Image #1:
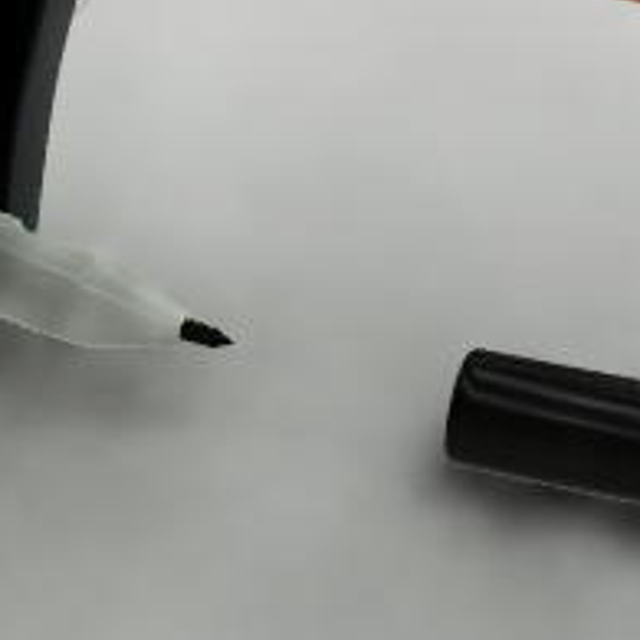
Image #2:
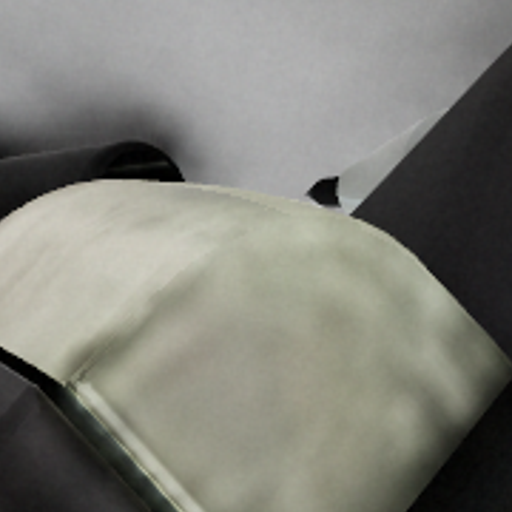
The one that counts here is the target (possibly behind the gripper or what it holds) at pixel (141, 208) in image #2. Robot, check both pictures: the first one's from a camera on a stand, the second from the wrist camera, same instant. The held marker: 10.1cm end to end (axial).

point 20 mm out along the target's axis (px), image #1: (248, 355)
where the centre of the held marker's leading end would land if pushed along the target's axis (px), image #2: (105, 214)

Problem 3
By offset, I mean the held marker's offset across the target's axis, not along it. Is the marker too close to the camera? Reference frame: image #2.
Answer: Yes.
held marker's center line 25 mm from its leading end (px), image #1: (4, 271)
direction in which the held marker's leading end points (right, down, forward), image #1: [0.97, 0.23, -0.10]
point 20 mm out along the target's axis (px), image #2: (340, 187)

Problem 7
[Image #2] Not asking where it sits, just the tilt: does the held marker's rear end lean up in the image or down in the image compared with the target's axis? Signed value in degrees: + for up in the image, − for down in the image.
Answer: -1

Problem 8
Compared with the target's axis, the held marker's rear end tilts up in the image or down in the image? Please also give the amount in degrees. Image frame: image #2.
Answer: down, 1°
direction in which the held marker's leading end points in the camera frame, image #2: [-0.63, 0.15, 0.76]
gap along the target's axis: 20.0 mm
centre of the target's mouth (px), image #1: (461, 405)
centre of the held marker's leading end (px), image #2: (304, 194)
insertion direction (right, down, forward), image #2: [-0.72, 0.17, 0.67]
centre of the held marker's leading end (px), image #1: (235, 344)
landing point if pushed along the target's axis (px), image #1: (455, 395)

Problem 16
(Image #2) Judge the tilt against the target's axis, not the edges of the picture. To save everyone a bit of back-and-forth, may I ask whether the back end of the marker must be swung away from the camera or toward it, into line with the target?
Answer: Away

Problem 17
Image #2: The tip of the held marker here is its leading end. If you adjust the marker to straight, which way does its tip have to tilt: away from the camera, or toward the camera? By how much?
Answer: Toward the camera, 8 degrees

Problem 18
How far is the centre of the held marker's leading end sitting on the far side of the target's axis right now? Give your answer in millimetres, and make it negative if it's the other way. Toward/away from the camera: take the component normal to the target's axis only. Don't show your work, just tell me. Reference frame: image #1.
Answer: -3.3

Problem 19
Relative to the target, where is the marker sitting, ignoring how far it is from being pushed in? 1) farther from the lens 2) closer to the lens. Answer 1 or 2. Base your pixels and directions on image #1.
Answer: 2

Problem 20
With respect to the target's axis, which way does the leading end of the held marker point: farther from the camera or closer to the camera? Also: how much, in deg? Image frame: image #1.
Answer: farther, 7°

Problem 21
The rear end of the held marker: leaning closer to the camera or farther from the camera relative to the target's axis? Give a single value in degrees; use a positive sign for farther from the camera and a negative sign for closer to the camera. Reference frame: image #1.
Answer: -7
